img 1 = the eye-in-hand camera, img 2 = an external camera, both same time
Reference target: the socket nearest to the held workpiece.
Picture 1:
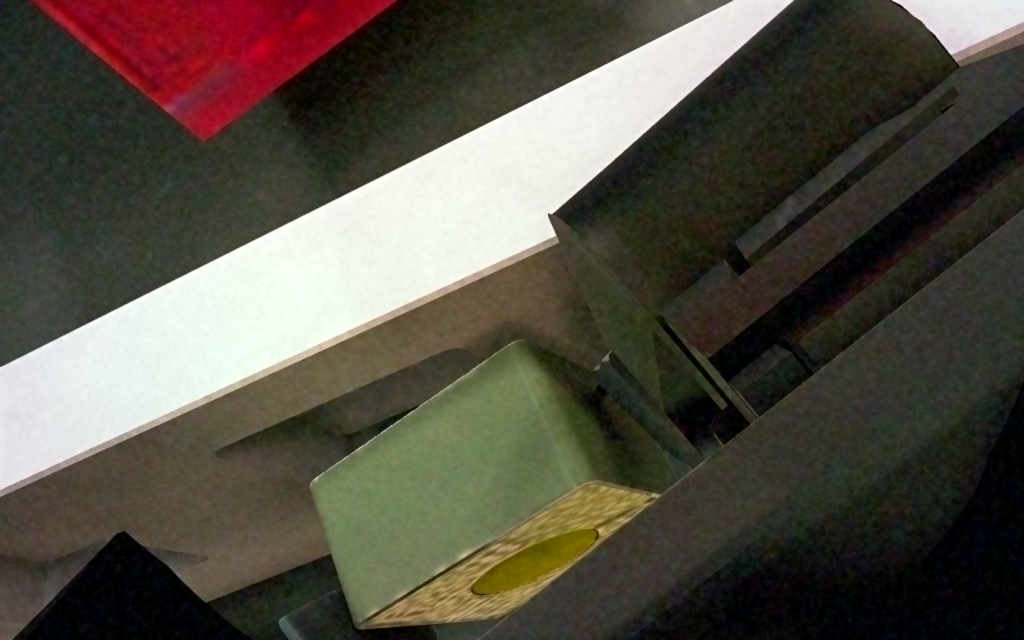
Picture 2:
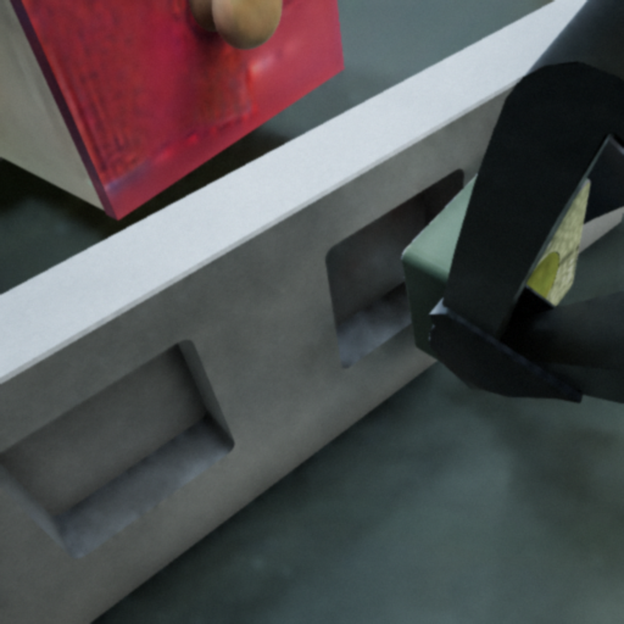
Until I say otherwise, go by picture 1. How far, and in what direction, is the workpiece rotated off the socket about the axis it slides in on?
8 degrees counterclockwise
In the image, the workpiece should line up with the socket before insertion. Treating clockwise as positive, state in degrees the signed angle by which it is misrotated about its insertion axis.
-8°
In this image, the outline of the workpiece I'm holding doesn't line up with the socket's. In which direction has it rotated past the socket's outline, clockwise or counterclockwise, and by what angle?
Counterclockwise, 8°.
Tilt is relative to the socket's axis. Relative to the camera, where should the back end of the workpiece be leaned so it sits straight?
Away from the camera
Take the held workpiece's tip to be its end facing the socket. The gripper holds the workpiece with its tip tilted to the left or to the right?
The tip is tilted to the left.
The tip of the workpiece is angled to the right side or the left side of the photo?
It is angled to the left side.
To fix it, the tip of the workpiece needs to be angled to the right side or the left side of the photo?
It needs to be angled to the right side.
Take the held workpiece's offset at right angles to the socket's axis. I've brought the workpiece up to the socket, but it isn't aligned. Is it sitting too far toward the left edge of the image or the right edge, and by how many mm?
The right edge, 11.8 mm
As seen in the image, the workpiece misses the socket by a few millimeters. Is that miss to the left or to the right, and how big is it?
To the right, 11.8 mm
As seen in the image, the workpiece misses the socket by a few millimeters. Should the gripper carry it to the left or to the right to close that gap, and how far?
To the left, 11.8 mm
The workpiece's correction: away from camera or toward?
Away from the camera.
